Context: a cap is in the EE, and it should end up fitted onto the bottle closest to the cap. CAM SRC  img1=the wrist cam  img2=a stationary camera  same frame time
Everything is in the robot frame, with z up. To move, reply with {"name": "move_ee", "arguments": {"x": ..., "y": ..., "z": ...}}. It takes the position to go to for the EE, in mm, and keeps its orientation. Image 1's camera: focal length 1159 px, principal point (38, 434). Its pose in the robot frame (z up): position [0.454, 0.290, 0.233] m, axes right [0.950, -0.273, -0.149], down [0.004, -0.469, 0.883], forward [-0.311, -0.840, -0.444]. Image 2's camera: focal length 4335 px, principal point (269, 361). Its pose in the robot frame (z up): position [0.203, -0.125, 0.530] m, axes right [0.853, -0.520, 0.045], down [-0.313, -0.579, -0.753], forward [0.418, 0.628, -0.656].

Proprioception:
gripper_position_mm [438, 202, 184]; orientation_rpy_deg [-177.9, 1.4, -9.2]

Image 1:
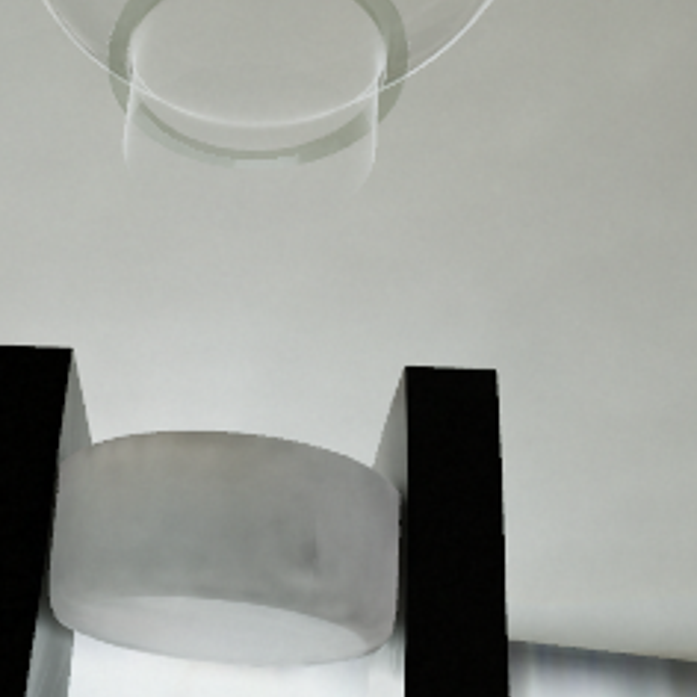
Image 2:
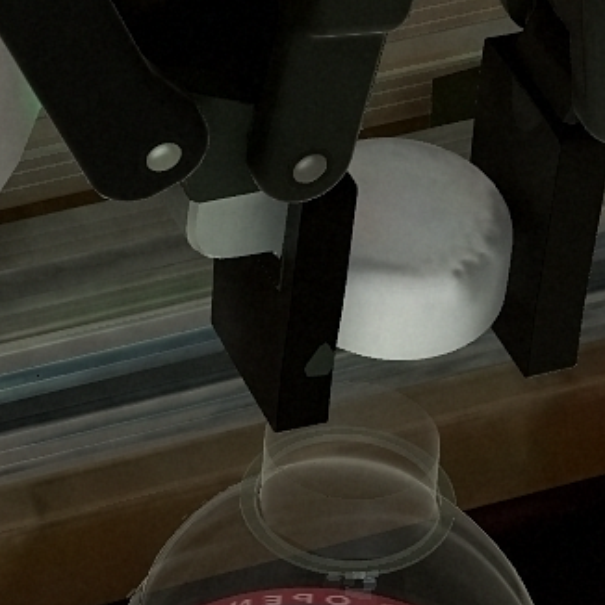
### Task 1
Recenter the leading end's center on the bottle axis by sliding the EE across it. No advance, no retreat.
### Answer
{"name": "move_ee", "arguments": {"x": 438, "y": 208, "z": 184}}

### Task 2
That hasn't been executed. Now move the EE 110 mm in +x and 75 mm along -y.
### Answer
{"name": "move_ee", "arguments": {"x": 548, "y": 127, "z": 184}}
